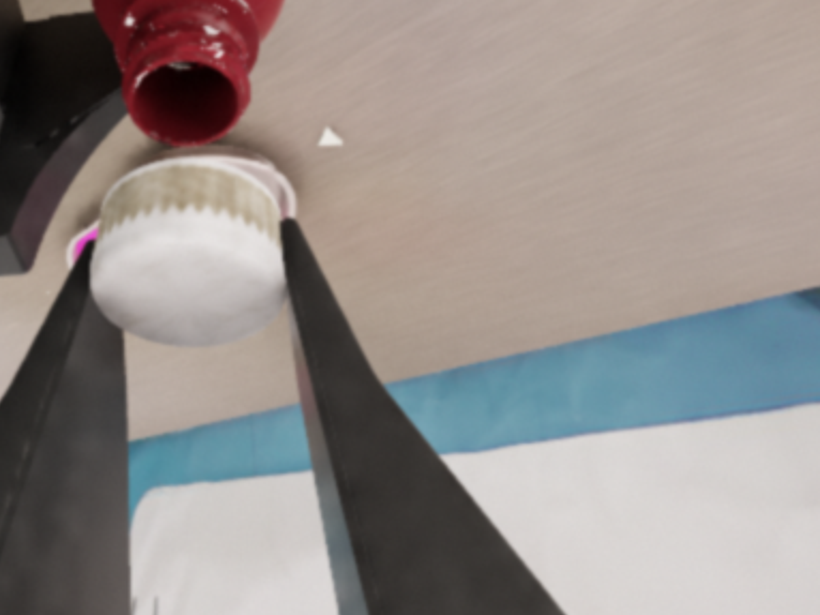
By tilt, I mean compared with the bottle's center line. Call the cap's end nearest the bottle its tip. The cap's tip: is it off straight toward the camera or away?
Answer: Away, by 5°.
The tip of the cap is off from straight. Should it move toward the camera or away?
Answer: toward
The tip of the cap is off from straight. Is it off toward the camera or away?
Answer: away
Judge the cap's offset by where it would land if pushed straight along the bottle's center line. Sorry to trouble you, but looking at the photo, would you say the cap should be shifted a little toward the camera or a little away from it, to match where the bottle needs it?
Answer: toward
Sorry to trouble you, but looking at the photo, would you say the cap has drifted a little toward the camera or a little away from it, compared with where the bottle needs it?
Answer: away
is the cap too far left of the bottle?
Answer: no
